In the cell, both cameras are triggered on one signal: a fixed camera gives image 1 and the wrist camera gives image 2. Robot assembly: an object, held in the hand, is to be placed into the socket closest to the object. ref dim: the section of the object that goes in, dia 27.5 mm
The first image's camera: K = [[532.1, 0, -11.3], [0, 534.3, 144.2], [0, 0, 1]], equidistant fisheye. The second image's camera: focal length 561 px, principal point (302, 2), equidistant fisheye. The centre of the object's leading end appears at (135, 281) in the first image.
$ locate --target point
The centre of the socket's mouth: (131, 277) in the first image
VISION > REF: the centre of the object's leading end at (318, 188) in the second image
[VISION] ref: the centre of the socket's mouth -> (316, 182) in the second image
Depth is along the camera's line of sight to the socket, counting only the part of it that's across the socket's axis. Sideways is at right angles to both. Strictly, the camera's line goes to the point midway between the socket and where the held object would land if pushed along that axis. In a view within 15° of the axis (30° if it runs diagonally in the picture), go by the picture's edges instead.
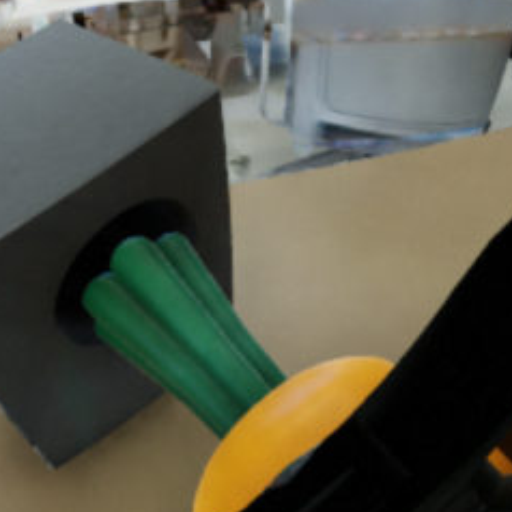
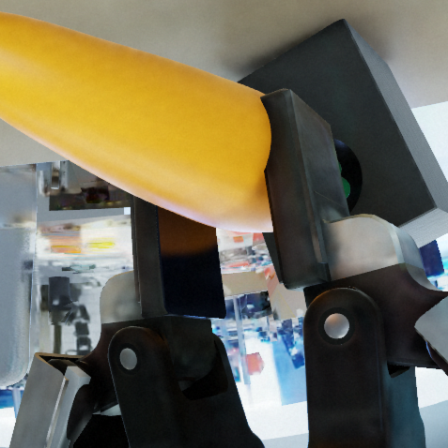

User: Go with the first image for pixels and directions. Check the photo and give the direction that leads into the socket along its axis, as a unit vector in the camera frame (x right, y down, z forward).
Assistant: [-0.42, -0.40, 0.81]
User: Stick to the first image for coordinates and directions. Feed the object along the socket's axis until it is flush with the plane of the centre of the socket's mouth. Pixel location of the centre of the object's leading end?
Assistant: (123, 269)
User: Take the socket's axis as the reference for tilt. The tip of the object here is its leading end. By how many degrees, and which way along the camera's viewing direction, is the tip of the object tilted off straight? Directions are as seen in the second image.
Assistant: 8.0° away from the camera
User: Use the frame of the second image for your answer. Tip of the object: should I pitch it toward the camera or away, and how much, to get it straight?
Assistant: Toward, 8.0°
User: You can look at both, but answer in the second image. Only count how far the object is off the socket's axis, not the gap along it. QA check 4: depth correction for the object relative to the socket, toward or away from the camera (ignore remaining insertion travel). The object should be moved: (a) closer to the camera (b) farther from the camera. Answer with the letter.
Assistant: b
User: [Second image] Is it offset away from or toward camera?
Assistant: Toward
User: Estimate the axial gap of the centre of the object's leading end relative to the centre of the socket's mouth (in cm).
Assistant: 0.3
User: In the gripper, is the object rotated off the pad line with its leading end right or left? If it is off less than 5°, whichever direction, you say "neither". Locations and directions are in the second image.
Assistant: neither
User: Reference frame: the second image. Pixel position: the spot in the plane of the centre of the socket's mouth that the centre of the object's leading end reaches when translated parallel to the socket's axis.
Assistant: (323, 190)
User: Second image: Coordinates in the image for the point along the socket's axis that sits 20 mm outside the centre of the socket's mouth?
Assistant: (285, 170)
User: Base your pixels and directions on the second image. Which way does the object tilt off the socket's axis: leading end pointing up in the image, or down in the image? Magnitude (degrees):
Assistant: 0.5° up
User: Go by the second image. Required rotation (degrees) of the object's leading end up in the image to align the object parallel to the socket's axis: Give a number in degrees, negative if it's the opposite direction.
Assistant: -0.5
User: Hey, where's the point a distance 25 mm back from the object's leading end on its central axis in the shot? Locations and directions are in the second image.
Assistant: (288, 178)
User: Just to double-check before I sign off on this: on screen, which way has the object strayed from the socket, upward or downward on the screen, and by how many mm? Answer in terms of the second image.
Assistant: Downward, 1 mm
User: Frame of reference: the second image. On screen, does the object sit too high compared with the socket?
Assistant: No
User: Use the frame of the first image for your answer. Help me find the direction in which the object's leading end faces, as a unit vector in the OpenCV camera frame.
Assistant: [-0.31, -0.36, 0.88]
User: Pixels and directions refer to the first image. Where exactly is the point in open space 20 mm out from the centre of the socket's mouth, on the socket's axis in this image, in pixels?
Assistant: (212, 353)
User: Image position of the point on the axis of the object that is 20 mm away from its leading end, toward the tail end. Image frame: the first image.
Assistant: (210, 362)
